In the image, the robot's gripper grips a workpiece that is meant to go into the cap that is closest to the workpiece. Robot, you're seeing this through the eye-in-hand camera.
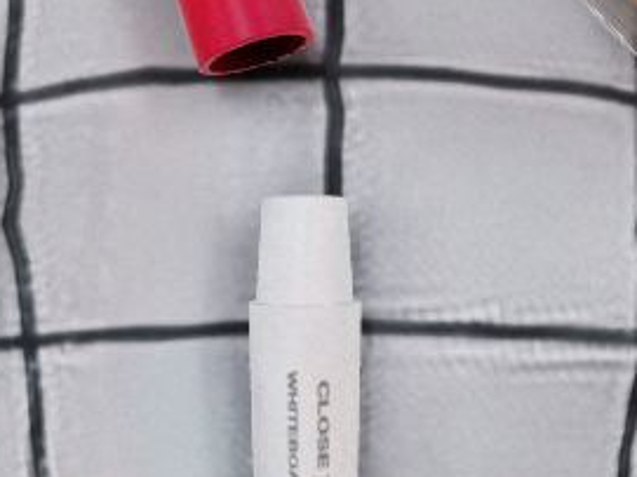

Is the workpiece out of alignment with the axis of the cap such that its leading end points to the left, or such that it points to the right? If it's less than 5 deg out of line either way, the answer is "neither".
Right
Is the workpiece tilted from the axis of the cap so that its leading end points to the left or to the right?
Right
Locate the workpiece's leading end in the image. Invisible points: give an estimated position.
(304, 197)
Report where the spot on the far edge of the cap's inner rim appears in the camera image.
(260, 64)
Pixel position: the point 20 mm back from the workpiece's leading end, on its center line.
(305, 344)
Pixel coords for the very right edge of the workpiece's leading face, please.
(347, 197)
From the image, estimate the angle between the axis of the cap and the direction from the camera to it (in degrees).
76 deg
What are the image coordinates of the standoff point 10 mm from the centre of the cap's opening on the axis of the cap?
(280, 120)
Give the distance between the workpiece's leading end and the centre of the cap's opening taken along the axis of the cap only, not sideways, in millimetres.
21.1 mm
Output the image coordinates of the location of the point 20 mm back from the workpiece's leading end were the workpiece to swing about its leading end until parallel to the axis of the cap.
(348, 337)
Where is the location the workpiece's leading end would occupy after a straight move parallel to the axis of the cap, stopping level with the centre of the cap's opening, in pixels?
(256, 53)
